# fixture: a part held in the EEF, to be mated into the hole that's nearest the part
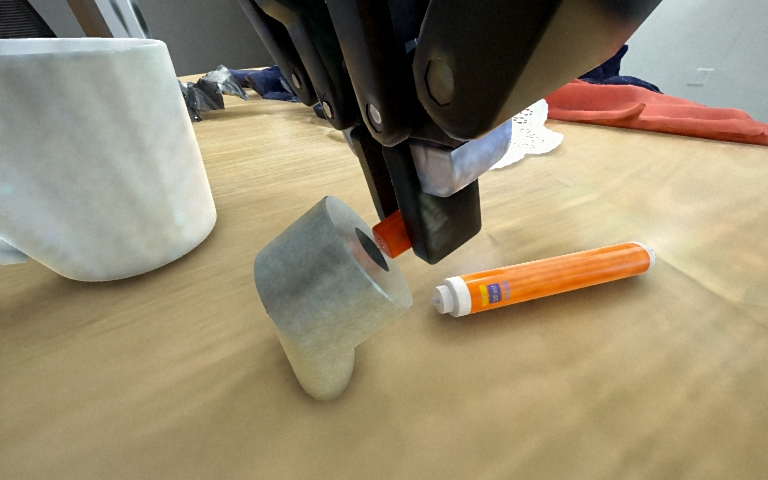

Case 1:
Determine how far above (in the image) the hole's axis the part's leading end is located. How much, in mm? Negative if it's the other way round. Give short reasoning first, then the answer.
Leading end at [381, 243], hole at [372, 249]
Gap along the axis ≈ 3.2 mm
Pushed straight in, it lands at [373, 250]
Its miss has a component of 1.4 px down in the image
Scale that way ≈ 3.29 px/mm
Offset = 1.4 / 3.29 = 0.4 mm
Answer: -0.4

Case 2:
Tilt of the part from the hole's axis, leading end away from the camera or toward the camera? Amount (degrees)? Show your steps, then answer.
If it were straight, the part would be seen about 80° from end-on
It's seen about 104° from end-on
Its tail end leans 104 - 80 = 24° away from the camera, so its leading end points toward the camera
Answer: Toward, 24°

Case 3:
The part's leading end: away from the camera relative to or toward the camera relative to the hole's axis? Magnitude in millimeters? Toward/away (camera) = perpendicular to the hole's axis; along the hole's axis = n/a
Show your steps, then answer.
Leading end at [381, 243], hole at [372, 249]
Gap along the axis ≈ 3.2 mm
Pushed straight in, it lands at [373, 250]
Its miss has a component of 0.2 px away from the camera
Scale that way ≈ 0.71 px/mm
Offset = 0.2 / 0.71 = 0.3 mm
Answer: Away, 0.3 mm
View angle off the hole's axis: 77°
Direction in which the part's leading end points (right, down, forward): [-0.81, 0.52, -0.26]
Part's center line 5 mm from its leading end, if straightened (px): [394, 234]
